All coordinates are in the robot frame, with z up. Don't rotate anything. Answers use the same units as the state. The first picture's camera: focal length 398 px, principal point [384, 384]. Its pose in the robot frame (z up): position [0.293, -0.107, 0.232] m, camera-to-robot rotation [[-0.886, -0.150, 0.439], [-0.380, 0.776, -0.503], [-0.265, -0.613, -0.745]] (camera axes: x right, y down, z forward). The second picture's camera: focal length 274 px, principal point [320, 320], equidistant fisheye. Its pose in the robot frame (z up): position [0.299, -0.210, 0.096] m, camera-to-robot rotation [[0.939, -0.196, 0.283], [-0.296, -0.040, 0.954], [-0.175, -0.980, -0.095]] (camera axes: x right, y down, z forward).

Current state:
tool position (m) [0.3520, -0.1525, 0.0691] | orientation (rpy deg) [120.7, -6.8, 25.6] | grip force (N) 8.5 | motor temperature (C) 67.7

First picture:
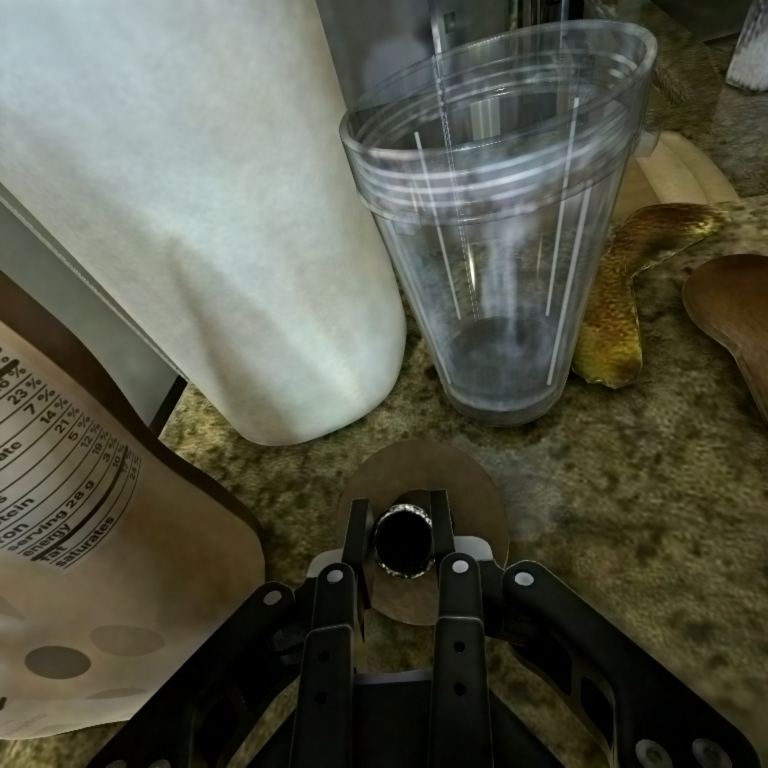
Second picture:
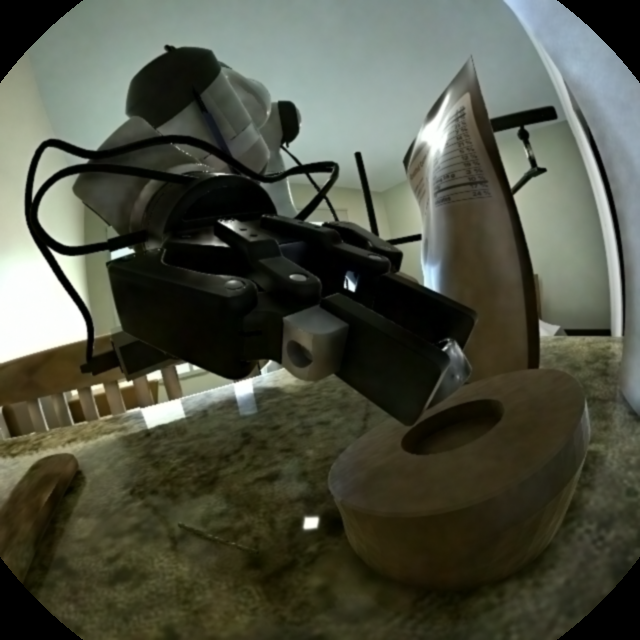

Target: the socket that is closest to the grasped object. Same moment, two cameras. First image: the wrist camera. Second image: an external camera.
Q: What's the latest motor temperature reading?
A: 67.7 C
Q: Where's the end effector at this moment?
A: [0.3520, -0.1525, 0.0691]
